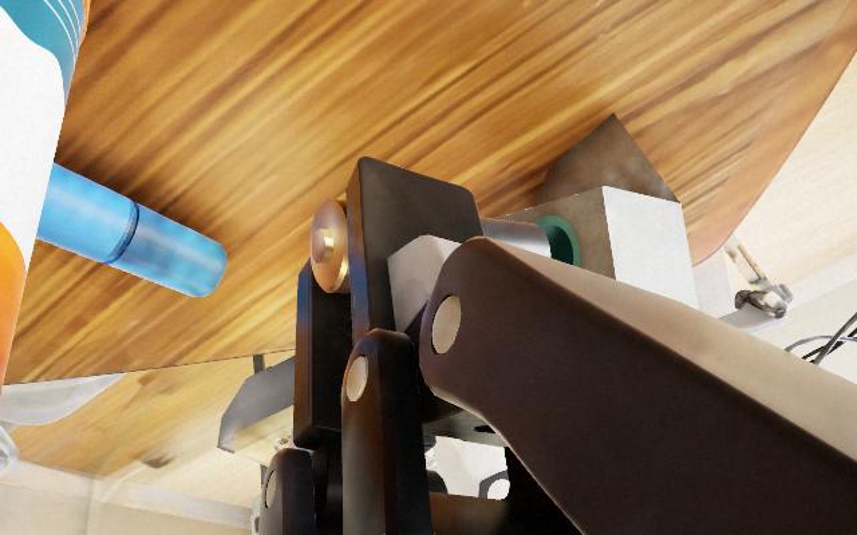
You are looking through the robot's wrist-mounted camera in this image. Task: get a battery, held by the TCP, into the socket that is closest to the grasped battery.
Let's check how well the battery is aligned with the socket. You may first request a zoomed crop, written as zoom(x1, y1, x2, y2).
zoom(260, 30, 680, 450)
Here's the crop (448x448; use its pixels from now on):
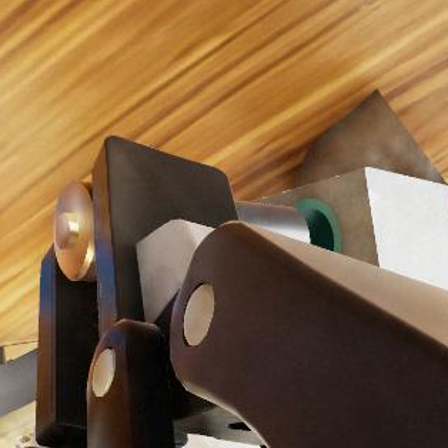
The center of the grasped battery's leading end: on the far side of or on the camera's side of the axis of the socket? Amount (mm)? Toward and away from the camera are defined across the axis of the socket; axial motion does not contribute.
0 mm
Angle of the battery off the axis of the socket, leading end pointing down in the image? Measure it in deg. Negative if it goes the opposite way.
0
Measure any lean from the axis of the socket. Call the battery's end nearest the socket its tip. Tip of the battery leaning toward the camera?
Yes
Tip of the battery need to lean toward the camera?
No
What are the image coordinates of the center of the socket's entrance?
(305, 247)
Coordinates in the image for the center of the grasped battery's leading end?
(288, 246)
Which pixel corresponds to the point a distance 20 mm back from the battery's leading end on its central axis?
(210, 242)
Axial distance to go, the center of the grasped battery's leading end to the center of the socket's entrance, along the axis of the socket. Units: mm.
6 mm
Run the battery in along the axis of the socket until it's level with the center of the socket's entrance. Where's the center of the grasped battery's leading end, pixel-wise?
(307, 247)
